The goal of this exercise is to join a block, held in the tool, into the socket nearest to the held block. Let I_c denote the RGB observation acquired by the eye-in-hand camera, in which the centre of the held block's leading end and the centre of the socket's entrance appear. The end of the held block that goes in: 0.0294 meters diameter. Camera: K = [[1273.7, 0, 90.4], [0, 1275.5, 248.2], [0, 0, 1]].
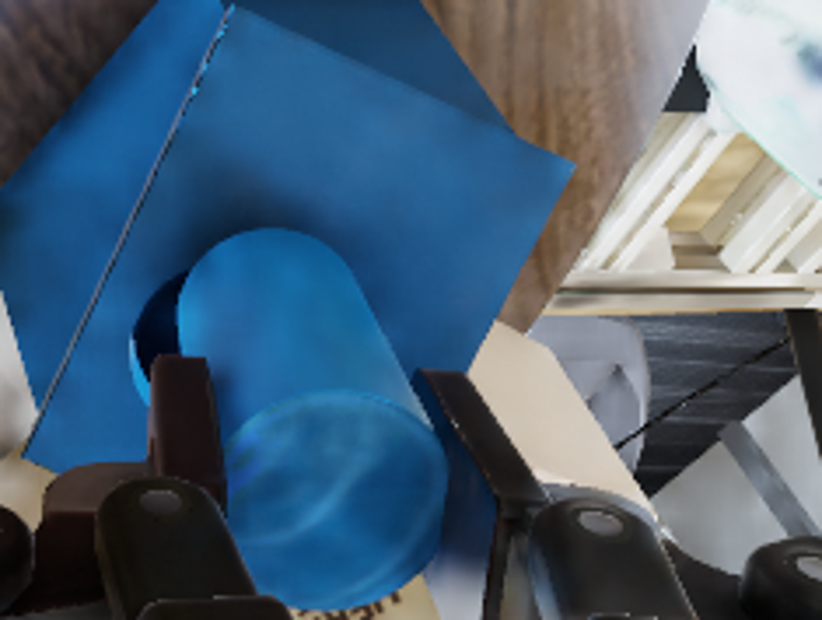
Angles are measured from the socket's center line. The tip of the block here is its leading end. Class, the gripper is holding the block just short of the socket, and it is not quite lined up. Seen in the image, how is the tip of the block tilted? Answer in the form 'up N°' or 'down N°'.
up 11°
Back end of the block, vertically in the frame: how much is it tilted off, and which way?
11°, down
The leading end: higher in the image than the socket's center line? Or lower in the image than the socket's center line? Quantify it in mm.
Higher, 8.0 mm
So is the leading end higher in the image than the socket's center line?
Yes
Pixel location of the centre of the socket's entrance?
(223, 354)
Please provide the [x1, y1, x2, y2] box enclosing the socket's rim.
[130, 263, 316, 444]
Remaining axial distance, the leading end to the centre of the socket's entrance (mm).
Can't tell exactly when looking along the axis: about 0 to 22 mm. A look from the side would help.
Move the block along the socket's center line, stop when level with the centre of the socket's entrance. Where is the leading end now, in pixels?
(265, 307)
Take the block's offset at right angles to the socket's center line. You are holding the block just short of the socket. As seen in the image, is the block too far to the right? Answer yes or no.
Yes
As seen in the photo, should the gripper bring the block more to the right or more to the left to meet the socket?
It should bring it more to the left.
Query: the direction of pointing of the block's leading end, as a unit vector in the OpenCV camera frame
[0.01, -0.32, 0.95]
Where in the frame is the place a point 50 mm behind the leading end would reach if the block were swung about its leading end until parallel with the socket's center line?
(299, 392)
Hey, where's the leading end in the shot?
(268, 313)
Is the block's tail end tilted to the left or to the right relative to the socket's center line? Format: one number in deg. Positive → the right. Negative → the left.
3
